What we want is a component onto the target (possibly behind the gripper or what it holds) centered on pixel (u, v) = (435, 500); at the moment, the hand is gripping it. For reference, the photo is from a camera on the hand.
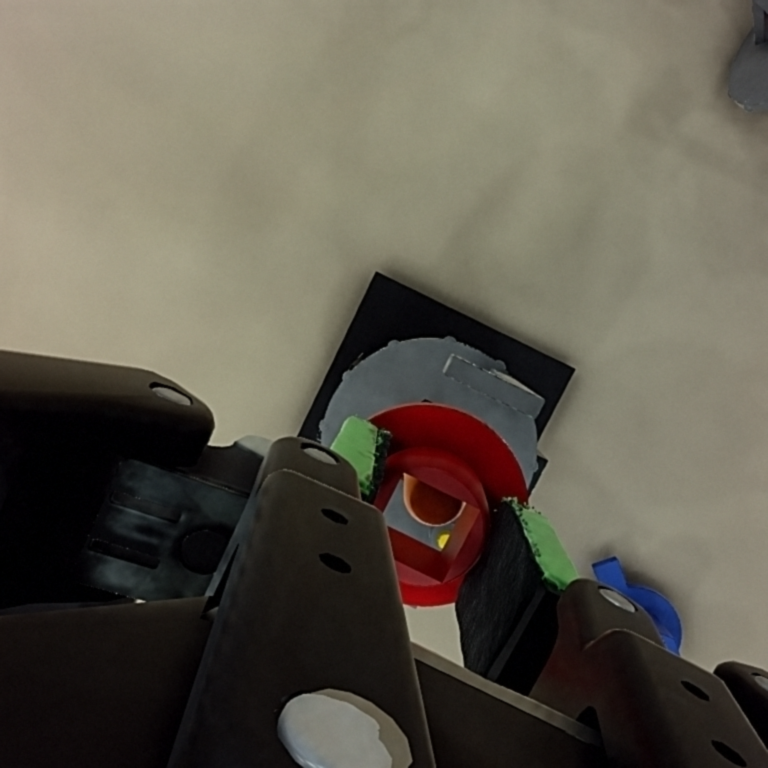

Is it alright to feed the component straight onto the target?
Not yet. Move the component 2.5 mm to the right and 3.1 mm further from the camera. Then push it straight on.
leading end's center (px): (423, 502)
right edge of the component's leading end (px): (525, 492)
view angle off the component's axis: 17°
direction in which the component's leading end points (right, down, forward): [0.06, -0.12, 0.99]
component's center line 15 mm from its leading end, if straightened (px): (425, 525)
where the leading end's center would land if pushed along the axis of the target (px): (422, 487)
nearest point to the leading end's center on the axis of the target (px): (438, 515)
